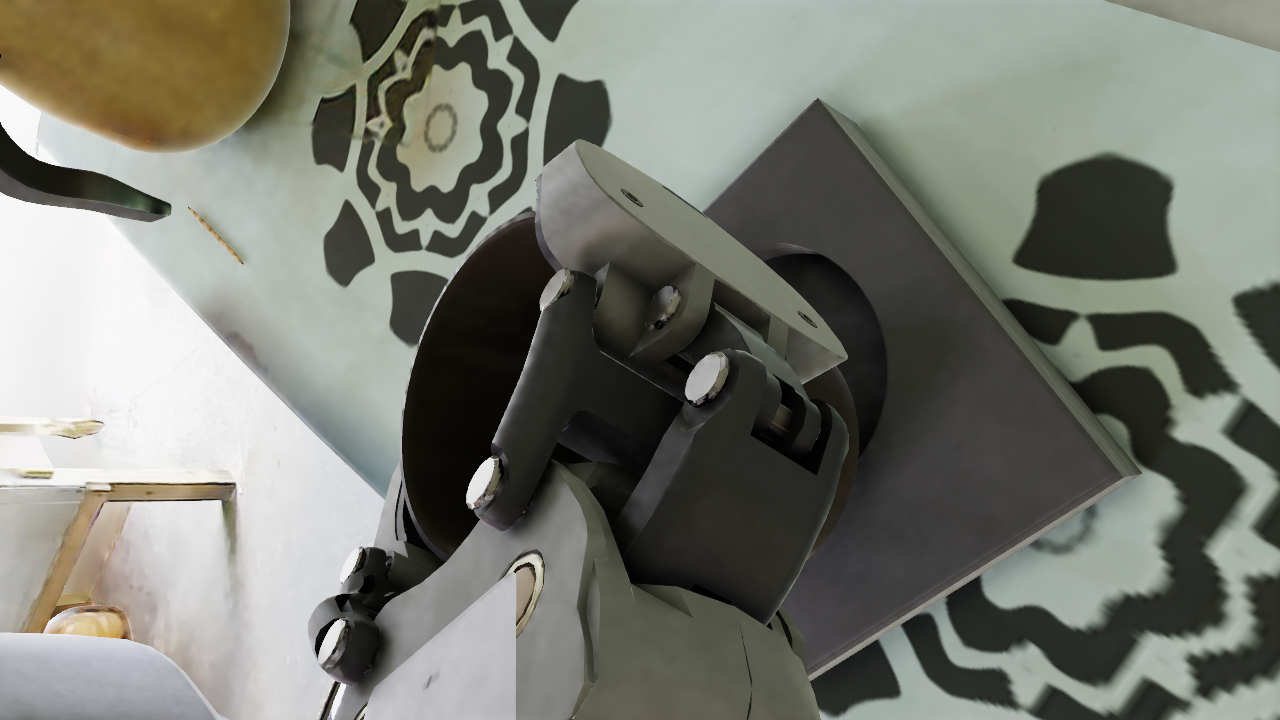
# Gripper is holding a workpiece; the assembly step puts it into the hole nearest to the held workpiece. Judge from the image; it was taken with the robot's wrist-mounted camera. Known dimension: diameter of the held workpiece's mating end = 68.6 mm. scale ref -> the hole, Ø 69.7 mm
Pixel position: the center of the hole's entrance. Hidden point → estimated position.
(760, 373)
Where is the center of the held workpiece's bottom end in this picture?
(755, 455)
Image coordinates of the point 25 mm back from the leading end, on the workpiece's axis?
(687, 436)
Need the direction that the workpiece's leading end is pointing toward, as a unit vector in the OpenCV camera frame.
[0.72, 0.25, 0.65]
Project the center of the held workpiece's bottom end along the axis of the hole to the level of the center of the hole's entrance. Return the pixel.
(772, 454)
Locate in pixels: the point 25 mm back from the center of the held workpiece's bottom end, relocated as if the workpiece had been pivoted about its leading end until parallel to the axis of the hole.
(701, 457)
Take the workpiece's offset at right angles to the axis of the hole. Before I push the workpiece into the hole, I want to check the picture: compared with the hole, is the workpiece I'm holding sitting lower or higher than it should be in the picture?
lower
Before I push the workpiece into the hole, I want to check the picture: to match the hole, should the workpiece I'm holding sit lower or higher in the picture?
higher
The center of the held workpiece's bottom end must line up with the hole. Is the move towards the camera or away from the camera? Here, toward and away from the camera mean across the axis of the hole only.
away
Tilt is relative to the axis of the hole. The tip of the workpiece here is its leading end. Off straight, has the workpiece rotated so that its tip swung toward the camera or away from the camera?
Toward the camera
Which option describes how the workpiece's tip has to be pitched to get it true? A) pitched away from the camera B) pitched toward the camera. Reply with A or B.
A
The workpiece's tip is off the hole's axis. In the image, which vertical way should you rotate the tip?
Up
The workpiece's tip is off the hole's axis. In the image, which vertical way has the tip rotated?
Down
